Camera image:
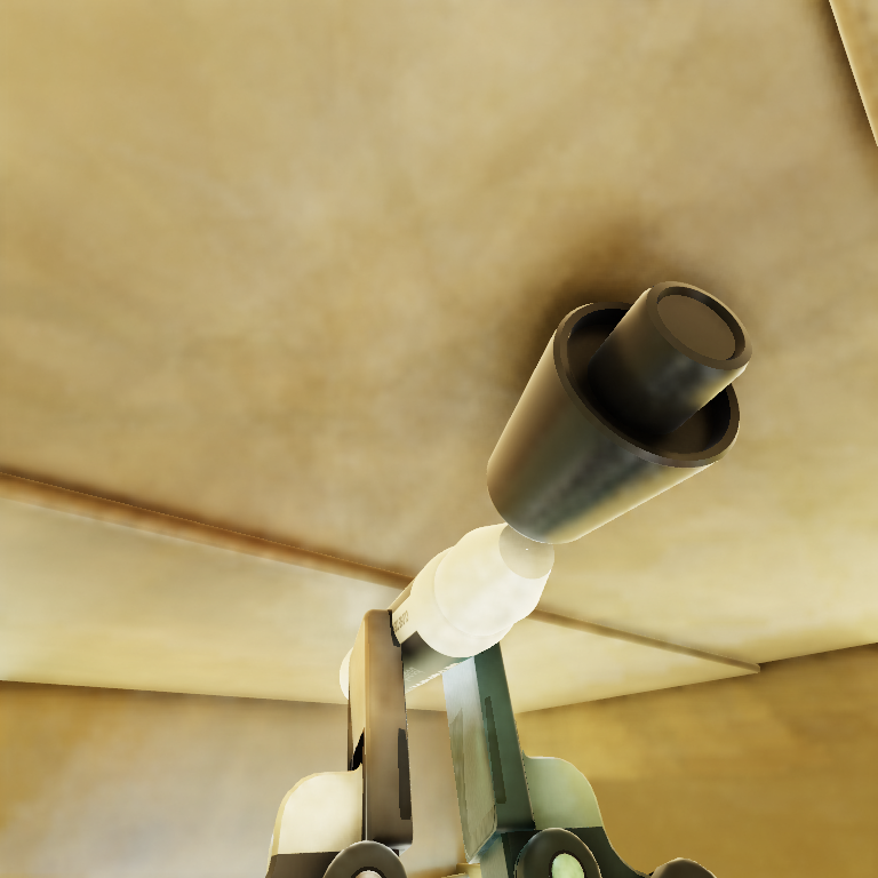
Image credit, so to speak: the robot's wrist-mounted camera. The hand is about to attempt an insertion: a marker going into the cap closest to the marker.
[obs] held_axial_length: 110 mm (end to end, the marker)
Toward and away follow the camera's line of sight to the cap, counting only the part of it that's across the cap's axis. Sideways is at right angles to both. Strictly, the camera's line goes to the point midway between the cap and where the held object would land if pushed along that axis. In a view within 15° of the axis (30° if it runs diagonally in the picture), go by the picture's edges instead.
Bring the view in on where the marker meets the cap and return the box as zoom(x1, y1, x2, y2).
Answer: zoom(270, 280, 670, 680)
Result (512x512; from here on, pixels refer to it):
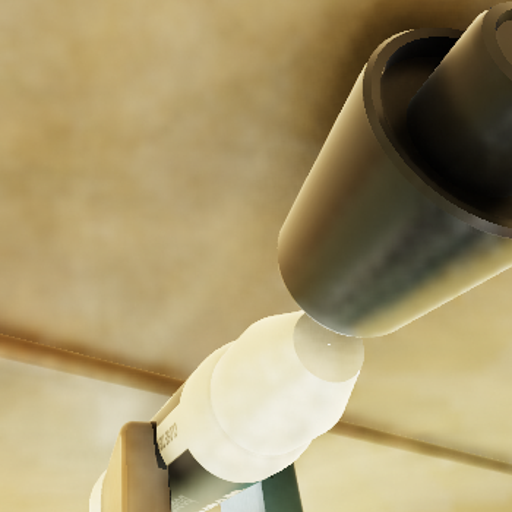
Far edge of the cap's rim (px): (388, 228)
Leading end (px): (329, 344)
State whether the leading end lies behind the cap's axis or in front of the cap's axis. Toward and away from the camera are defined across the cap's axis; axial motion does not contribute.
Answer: In front
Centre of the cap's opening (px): (347, 265)
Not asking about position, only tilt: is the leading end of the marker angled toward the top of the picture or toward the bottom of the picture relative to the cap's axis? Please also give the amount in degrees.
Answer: Down, 1.2 degrees
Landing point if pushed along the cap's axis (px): (355, 321)
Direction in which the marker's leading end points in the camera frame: [0.29, -0.52, -0.80]
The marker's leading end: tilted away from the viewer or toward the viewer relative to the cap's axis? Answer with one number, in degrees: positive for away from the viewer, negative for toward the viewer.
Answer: 1.2
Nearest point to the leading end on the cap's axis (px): (323, 291)
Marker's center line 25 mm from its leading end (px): (248, 409)
